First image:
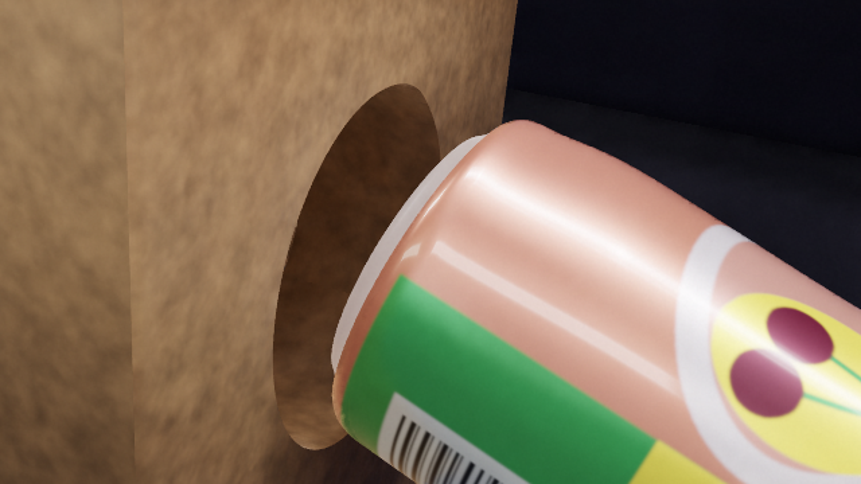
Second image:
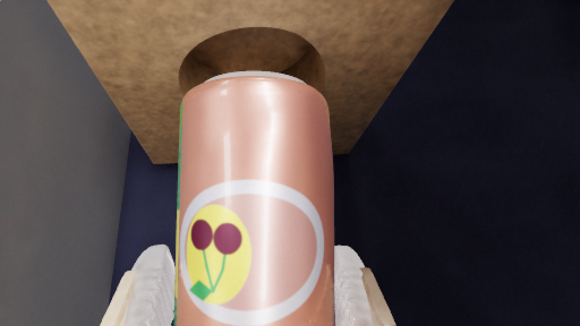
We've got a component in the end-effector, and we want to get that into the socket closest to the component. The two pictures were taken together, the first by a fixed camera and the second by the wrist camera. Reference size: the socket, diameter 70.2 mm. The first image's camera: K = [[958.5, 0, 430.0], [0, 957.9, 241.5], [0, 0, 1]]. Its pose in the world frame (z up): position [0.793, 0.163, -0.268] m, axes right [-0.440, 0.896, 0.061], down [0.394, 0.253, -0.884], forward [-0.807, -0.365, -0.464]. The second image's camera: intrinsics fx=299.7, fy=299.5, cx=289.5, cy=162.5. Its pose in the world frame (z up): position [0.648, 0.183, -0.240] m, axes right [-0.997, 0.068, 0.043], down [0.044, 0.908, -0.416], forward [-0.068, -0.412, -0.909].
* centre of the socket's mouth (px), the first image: (370, 267)
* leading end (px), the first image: (414, 255)
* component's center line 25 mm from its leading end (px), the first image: (528, 328)
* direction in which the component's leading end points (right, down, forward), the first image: [-0.82, -0.52, 0.24]
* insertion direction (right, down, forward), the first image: [-0.92, -0.23, 0.32]
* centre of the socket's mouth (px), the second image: (255, 85)
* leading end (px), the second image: (257, 94)
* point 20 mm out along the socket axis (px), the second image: (258, 120)
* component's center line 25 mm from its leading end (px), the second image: (257, 147)
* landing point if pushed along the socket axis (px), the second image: (255, 79)
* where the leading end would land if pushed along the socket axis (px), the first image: (372, 244)
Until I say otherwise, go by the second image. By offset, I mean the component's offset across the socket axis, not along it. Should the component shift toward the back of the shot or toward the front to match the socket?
Toward the back
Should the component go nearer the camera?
No
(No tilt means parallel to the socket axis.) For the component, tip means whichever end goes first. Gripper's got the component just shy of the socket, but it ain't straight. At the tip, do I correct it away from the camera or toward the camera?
Away
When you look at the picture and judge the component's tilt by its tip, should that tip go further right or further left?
The tip should go further left.
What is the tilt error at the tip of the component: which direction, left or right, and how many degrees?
Right, 5°
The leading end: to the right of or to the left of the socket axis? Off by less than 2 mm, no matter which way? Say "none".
none
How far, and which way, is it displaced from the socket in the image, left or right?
0.7 mm right
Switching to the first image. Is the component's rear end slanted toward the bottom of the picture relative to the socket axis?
yes
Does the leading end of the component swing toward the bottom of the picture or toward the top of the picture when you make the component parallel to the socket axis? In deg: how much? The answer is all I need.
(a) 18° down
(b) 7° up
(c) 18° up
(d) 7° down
a
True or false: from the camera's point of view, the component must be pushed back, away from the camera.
True
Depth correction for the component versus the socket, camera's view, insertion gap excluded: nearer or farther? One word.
farther
